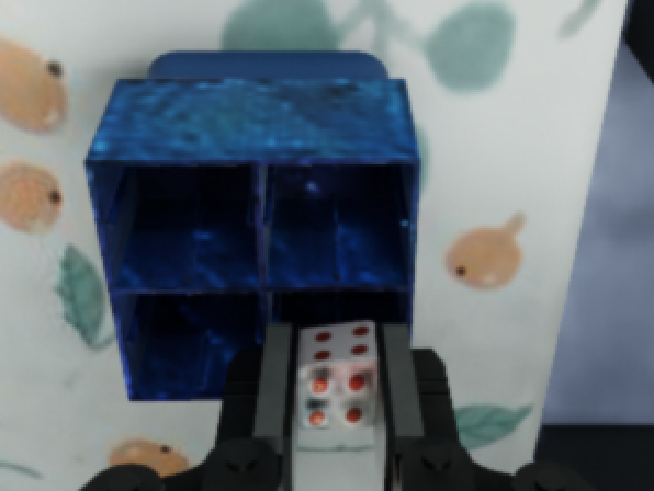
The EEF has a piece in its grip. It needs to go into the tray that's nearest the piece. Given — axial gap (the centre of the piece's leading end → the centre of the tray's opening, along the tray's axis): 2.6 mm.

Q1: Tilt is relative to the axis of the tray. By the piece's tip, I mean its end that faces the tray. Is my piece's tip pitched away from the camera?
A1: Yes.
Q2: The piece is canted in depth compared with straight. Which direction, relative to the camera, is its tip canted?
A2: Away from the camera
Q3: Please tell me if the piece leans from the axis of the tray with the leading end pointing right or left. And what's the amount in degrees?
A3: 0°
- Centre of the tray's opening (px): [337, 345]
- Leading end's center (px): [337, 352]
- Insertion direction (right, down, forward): [-0.06, -0.55, 0.83]
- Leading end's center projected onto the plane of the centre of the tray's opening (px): [336, 344]
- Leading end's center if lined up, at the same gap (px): [337, 353]
